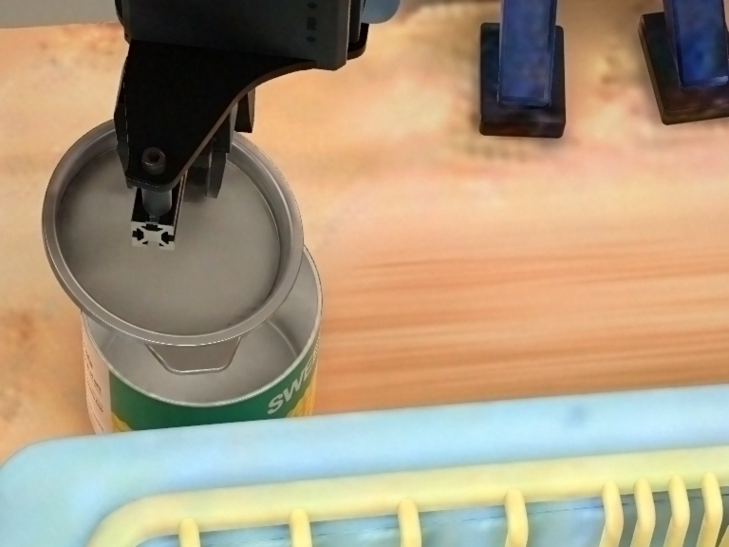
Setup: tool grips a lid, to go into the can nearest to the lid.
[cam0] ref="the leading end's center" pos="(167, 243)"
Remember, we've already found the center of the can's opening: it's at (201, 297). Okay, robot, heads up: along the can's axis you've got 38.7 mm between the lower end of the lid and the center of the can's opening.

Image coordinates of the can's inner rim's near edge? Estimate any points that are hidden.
(202, 402)
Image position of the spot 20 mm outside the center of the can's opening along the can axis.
(201, 258)
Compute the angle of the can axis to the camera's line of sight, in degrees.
28 degrees
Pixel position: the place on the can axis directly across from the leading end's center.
(202, 220)
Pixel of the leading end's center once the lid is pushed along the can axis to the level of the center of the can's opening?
(168, 319)
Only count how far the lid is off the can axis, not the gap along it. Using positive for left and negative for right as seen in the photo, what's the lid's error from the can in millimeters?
+8 mm
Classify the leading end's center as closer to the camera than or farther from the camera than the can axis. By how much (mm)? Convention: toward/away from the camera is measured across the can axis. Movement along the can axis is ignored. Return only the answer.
closer, 6 mm
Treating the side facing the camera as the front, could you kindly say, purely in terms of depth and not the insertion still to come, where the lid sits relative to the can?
In front of it
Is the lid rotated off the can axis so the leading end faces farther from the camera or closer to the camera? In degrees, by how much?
farther, 1 degree
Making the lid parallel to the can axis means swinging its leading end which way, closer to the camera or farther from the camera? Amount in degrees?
closer, 1 degree
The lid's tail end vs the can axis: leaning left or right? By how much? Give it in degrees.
right, 11 degrees
